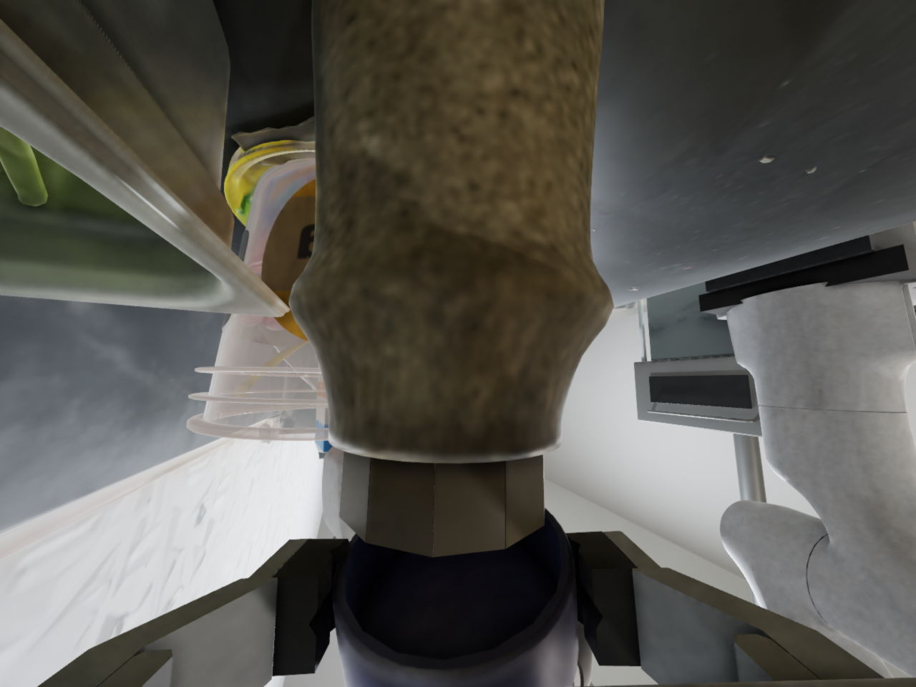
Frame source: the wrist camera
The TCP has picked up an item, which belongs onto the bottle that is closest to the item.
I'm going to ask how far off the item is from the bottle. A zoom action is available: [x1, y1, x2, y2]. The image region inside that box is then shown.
[240, 247, 680, 687]
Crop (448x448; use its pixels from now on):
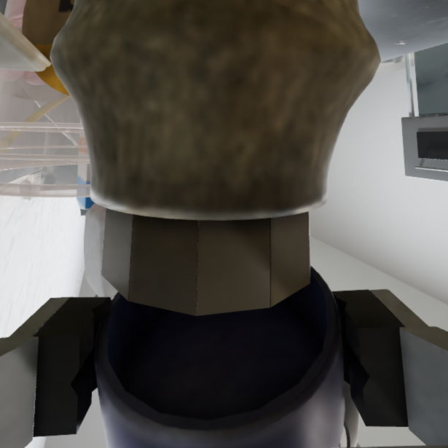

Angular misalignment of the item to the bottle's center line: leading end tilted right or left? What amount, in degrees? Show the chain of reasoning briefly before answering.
Leading end at (217, 297)
20 mm back along its center line: (225, 372)
If it were straight, that would be at (215, 387)
The difference has a component of 9.3 px right
At about 4.04 px/mm, that's 9.3 / 4.04 = 2.3 mm
Its tail end leans asin(2.3 / 20) = 7° that way, so its leading end points left
=> 7° left

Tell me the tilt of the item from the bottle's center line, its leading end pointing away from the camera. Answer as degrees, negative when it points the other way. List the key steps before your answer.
Leading end at (217, 297)
20 mm back along its center line: (225, 372)
If it were straight, that would be at (215, 387)
The difference has a component of 12.6 px away from the camera
At about 3.37 px/mm, that's 12.6 / 3.37 = 3.7 mm
Its tail end leans asin(3.7 / 20) = 11° that way, so its leading end points towards the camera
=> -11
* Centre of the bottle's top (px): (209, 254)
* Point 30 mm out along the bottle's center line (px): (206, 388)
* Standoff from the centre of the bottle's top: 10.0 mm
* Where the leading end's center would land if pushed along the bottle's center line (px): (218, 254)
